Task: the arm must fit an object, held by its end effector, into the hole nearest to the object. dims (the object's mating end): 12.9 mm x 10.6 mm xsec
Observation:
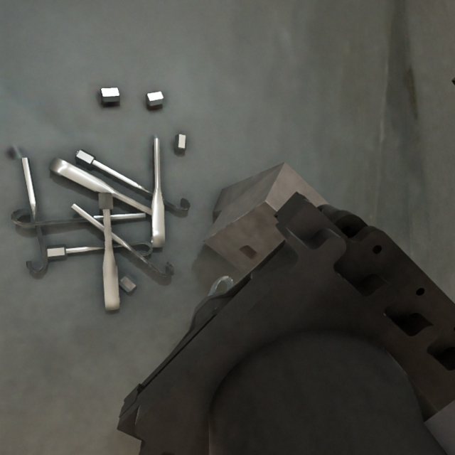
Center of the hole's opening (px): (249, 252)
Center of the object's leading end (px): (227, 277)
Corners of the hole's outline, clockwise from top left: (237, 248), (247, 244), (261, 256), (252, 260)
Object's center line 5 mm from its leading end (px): (224, 283)
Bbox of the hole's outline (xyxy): [237, 244, 261, 260]
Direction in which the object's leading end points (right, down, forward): [0.43, -0.75, 0.50]
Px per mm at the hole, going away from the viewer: 0.7
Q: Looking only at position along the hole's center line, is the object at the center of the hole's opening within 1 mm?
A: No
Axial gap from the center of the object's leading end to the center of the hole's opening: 25 mm
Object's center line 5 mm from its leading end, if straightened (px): (224, 283)
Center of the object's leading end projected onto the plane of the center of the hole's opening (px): (241, 250)
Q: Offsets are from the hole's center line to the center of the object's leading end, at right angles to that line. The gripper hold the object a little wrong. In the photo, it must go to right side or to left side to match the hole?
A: Right side
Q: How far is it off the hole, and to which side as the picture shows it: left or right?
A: 6 mm to the left
